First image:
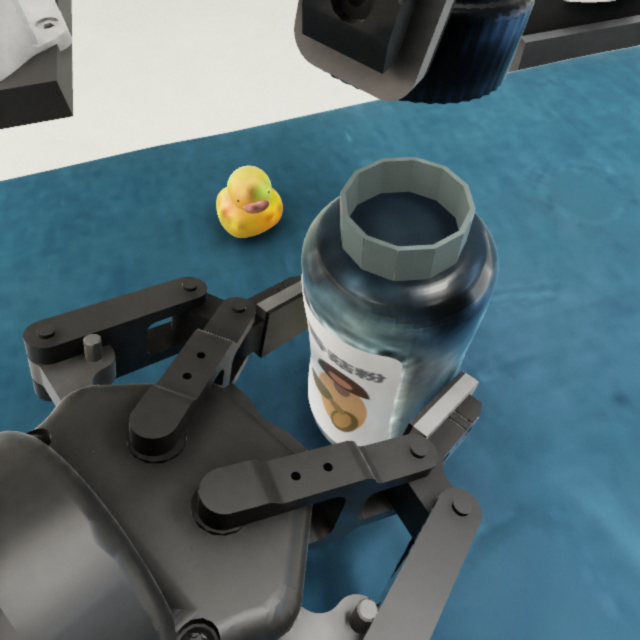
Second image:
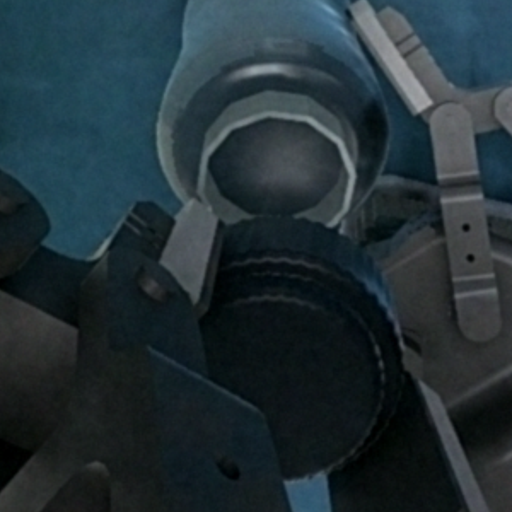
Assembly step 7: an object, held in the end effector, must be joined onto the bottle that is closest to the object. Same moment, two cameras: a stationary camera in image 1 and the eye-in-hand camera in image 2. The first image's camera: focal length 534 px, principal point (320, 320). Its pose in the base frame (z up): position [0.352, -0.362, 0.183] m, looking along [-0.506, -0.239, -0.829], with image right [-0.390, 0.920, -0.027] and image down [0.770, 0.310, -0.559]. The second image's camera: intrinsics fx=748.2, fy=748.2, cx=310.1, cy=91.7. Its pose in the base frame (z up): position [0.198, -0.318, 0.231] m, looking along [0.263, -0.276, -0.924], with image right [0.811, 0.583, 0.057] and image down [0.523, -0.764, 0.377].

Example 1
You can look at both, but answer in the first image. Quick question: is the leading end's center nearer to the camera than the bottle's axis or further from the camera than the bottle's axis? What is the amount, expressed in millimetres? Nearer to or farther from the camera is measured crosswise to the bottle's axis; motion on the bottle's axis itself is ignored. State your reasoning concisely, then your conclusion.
The first image: leading end at (403, 53), bottle at (406, 199)
The second image: leading end at (279, 322), bottle at (276, 183)
Let g be the gap along the axis, d the offset away from the first image's camera, and s the offset to the right in the first image
s ≈ -5.0 mm
In the first image it looks 28.5 mm out along the axis: 0.73 g + 0.68 d + 0.02 s = 28.5
In the second image it looks -0.2 mm across the axis (right is positive): -0.92 d + 0.39 s = -0.2
Solving: g = 40.9 mm, d = -1.9 mm
So: 1.9 mm nearer

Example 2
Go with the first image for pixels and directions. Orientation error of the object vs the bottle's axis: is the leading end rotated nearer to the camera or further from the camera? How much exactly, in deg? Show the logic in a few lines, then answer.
If it were straight, the object would be seen about 61° from end-on
It's seen about 69° from end-on
Its rear end leans 69 - 61 = 8° further from the camera, so its leading end points nearer to the camera
So: 8 degrees nearer

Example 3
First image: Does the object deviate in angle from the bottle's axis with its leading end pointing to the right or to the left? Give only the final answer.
left
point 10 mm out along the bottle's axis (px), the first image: (411, 170)
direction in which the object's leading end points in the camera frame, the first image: [-0.12, 0.65, 0.75]
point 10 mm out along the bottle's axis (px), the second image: (276, 206)
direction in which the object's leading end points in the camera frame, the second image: [0.03, -0.22, 0.98]
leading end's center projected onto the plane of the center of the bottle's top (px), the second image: (275, 204)
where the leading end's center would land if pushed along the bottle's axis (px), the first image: (387, 203)
